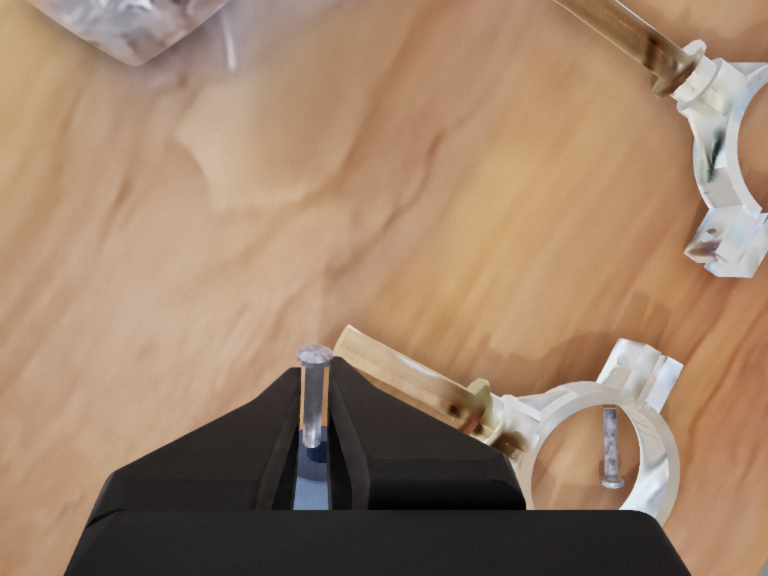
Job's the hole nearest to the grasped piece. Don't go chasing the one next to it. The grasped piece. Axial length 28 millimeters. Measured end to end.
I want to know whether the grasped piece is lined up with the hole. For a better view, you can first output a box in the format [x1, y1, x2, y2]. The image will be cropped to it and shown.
[170, 300, 390, 520]
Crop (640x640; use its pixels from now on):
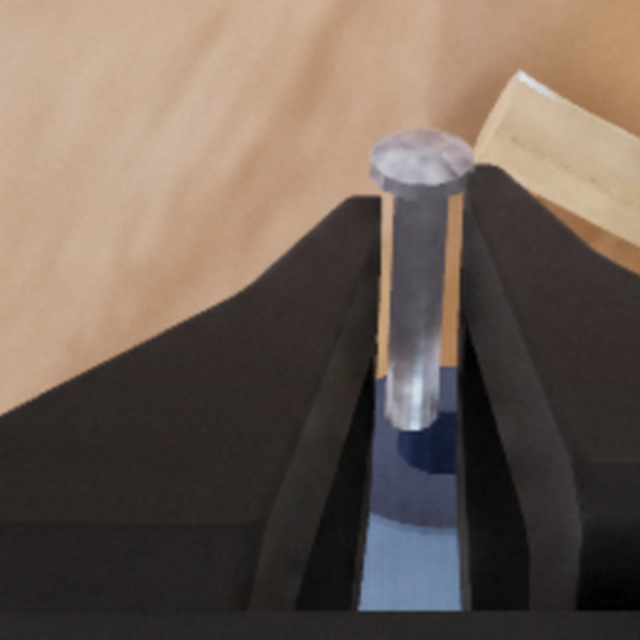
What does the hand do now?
Swing the grasped piece's tail end 2 degrees to the far side, pivoting on its leading end. Move the grasped piece 3.1 mm right and 4.7 mm to the far side. Then push it straight in.
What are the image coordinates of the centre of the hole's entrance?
x=445, y=442
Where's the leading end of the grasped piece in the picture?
x=411, y=412
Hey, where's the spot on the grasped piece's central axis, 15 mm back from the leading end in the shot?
x=417, y=272
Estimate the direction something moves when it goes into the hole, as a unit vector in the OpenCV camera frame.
[-0.08, 0.91, 0.41]
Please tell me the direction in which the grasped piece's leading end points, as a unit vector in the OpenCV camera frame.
[-0.09, 0.89, 0.45]
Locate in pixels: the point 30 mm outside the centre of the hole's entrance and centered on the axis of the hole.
x=458, y=157
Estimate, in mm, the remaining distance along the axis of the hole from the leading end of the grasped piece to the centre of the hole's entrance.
7.0 mm
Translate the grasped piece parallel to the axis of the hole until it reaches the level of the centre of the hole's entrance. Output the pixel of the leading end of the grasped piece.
x=408, y=476
